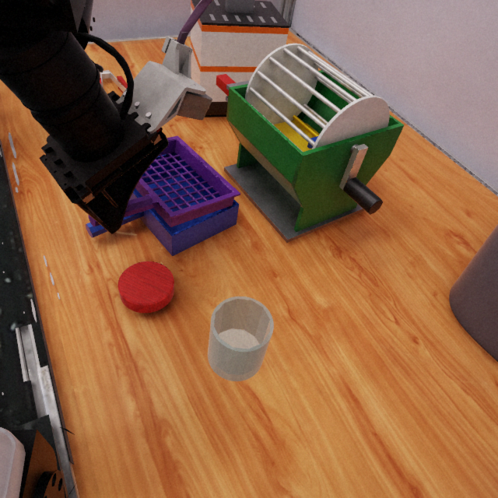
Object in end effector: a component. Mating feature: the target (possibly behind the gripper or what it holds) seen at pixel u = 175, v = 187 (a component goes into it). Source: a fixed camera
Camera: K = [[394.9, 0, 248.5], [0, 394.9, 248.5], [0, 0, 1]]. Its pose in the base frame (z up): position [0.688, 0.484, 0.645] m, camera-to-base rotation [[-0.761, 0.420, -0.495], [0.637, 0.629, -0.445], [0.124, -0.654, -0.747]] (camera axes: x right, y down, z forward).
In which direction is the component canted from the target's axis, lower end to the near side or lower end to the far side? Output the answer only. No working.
near side

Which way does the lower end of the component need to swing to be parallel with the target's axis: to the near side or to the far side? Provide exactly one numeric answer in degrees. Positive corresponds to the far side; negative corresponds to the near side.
3

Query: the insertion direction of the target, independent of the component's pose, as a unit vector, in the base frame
[0.00, 0.00, -1.00]

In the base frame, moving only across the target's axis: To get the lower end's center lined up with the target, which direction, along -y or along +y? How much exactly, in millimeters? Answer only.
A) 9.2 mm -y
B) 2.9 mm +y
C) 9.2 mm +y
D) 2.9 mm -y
D

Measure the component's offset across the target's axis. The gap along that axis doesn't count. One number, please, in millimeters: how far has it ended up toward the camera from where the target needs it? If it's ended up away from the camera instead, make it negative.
+5.6 mm

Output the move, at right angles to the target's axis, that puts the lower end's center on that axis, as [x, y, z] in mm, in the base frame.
[-5.9, -2.9, 0.0]

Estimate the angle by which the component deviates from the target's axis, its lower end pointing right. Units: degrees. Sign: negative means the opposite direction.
-7

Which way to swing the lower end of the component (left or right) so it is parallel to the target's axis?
right

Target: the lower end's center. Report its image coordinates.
[173, 185]

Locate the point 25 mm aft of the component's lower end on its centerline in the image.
[175, 169]

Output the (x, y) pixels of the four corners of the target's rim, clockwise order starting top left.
[116, 171], [178, 150], [236, 203], [172, 233]

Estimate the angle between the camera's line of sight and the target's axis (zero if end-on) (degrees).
50 degrees

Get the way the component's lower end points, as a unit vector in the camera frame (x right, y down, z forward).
[-0.24, 0.69, 0.68]

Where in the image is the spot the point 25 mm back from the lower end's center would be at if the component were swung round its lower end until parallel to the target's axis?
[172, 169]

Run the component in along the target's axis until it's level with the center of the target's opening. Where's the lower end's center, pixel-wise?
[173, 190]
